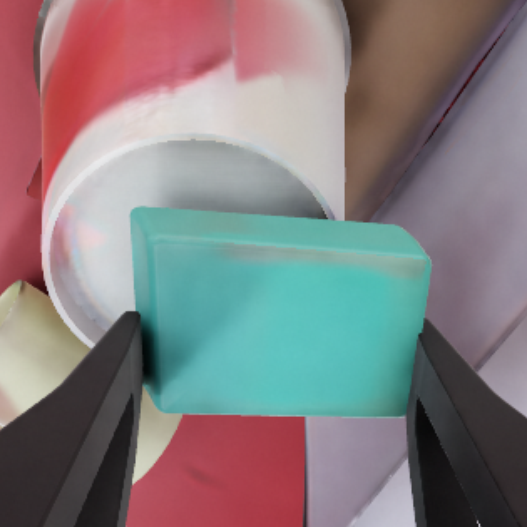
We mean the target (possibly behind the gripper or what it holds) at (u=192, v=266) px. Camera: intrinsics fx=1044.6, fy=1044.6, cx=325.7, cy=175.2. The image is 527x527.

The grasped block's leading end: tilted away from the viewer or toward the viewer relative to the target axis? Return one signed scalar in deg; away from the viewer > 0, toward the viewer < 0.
-3
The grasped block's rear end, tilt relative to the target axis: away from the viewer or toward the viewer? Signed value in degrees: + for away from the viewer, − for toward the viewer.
3
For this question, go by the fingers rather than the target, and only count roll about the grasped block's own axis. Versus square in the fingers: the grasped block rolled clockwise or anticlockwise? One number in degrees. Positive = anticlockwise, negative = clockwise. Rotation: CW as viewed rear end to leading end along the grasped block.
0
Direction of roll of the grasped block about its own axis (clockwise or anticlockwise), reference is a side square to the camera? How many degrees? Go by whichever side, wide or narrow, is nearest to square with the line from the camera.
2° clockwise
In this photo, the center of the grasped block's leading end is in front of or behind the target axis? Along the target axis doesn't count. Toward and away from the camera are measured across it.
Behind
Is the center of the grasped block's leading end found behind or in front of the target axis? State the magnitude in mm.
3.9 mm behind
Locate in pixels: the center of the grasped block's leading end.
(268, 301)
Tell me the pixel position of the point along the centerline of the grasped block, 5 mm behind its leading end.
(268, 320)
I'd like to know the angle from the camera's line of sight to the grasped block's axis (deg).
40
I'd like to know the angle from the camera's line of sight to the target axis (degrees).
36
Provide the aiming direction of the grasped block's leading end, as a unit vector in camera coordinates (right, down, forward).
[-0.05, -0.55, 0.83]
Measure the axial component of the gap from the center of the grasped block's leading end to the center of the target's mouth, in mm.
3.8
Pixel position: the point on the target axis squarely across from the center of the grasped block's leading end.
(191, 279)
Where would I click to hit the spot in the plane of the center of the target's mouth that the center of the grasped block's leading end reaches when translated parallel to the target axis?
(268, 288)
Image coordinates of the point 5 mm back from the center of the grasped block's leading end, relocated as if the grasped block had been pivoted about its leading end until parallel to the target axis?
(268, 319)
